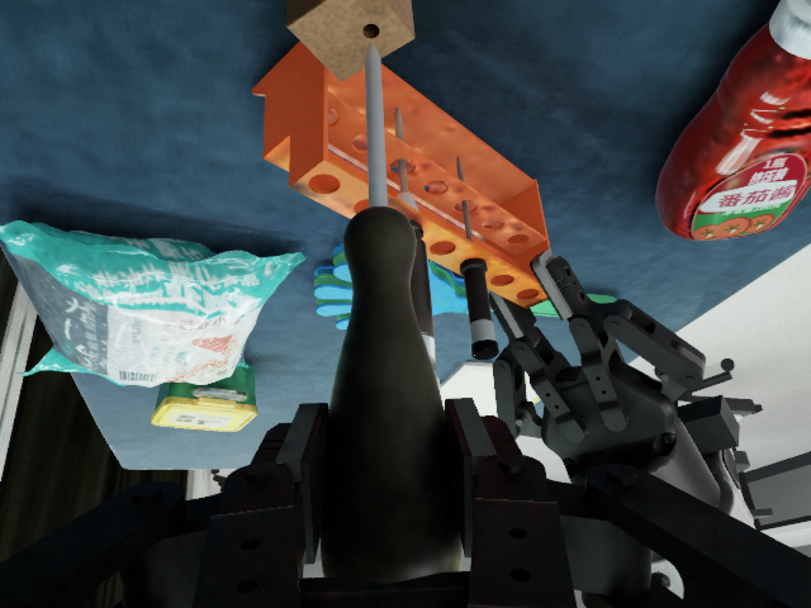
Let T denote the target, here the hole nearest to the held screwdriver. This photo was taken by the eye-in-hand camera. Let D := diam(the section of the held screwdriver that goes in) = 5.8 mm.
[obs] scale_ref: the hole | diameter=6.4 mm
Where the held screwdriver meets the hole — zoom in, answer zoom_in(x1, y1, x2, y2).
zoom_in(290, 0, 420, 130)
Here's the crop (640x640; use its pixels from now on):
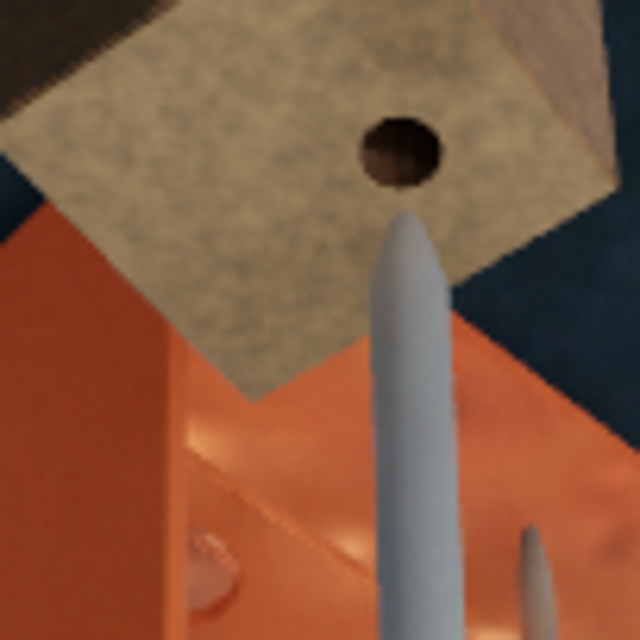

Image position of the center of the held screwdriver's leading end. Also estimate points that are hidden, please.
(405, 227)

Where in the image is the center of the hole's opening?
(400, 153)

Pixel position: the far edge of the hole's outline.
(402, 189)

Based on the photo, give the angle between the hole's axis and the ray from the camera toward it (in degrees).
38 deg

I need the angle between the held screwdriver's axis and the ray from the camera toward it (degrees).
37 deg

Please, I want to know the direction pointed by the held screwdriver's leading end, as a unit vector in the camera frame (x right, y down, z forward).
[-0.05, -0.87, 0.49]

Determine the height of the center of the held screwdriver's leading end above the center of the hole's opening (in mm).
10 mm

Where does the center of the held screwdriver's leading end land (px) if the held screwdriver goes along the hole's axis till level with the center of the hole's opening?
(400, 135)

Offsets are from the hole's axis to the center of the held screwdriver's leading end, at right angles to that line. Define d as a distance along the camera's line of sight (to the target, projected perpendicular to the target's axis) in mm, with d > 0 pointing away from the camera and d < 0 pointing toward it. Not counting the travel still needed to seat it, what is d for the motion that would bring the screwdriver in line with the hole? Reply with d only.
2

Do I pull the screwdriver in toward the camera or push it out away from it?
Push it out away from the camera, 2 mm.

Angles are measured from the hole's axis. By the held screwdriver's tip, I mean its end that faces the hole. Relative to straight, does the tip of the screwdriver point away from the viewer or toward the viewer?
away

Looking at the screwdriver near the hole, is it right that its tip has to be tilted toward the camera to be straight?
Yes

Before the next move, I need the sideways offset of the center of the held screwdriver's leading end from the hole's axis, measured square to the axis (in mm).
2 mm
